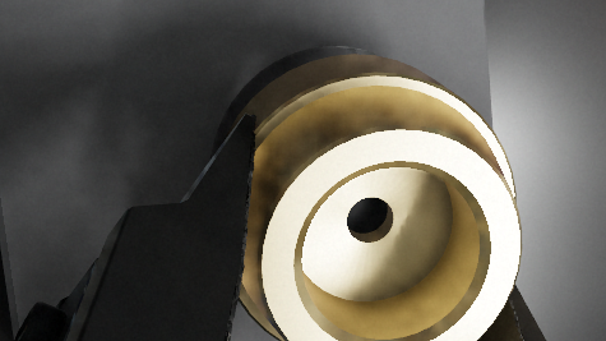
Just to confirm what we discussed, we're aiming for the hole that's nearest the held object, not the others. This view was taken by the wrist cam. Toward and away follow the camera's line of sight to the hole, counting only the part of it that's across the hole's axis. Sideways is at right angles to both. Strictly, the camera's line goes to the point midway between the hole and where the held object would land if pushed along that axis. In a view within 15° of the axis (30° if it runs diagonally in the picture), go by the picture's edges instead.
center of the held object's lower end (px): (350, 188)
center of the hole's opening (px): (333, 170)
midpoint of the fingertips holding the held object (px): (364, 193)
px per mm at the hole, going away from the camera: 5.6
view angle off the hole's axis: 19°
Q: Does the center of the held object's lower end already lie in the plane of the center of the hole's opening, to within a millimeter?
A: no
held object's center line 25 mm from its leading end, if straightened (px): (412, 226)
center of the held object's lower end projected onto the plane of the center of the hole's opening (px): (317, 168)
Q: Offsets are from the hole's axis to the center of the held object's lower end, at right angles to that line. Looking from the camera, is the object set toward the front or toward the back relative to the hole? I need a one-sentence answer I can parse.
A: It is set toward the front.
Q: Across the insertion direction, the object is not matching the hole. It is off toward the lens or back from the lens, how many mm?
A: Toward the lens, 3 mm.
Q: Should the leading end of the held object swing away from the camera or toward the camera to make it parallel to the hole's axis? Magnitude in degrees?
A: toward, 1°
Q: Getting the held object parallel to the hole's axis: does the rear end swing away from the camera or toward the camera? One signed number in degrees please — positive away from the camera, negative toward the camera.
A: 1
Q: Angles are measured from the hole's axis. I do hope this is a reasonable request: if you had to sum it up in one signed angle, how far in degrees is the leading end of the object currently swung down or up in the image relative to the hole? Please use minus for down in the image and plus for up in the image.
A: +9°
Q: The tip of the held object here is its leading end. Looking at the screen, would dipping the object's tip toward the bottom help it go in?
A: Yes
